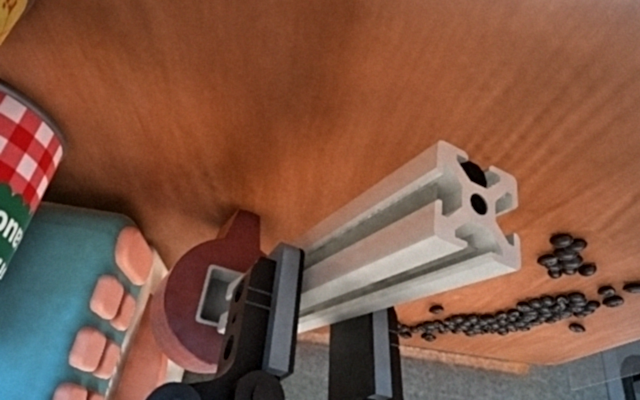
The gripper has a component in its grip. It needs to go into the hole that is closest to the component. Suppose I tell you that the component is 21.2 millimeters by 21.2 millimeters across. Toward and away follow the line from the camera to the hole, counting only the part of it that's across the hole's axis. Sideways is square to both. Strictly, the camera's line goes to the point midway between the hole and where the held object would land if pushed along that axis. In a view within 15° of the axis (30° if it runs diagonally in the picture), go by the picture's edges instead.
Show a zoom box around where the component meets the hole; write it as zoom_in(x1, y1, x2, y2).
zoom_in(170, 230, 340, 400)
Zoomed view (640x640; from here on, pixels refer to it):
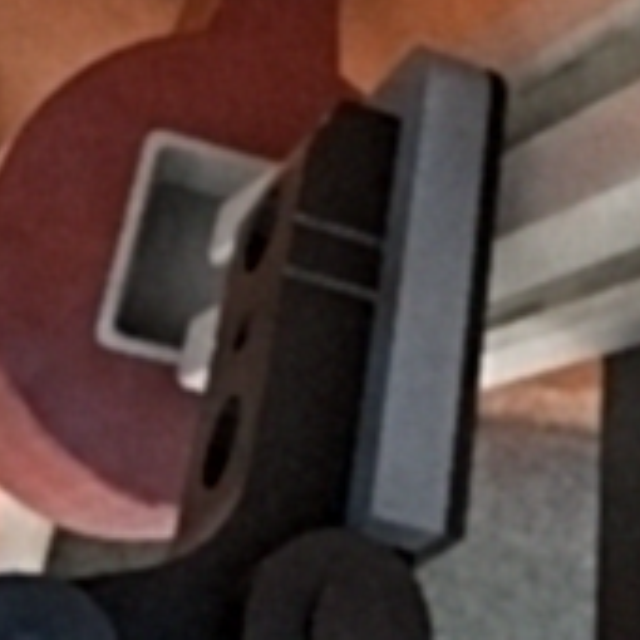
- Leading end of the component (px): (288, 312)
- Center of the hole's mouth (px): (228, 260)
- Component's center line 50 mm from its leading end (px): (475, 224)
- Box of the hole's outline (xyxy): [109, 141, 336, 380]
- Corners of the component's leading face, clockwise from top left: (224, 196), (392, 247), (354, 429), (175, 383)
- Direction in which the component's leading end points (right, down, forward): [-0.47, 0.36, 0.81]
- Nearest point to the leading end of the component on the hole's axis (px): (241, 251)
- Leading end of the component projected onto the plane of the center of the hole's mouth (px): (275, 319)
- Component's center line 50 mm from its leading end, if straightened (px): (482, 212)
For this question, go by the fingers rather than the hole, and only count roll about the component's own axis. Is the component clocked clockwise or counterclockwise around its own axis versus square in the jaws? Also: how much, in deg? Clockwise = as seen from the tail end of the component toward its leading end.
0°
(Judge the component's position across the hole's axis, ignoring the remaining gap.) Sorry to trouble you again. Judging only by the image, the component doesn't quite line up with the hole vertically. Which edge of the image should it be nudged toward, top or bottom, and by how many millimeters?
Top, 9 mm
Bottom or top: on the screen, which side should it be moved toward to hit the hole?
top
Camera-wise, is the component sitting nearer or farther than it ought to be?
farther
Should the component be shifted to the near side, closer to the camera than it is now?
Yes
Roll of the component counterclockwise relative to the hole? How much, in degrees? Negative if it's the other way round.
-1
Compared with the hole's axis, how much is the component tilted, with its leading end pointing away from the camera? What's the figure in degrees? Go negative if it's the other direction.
1
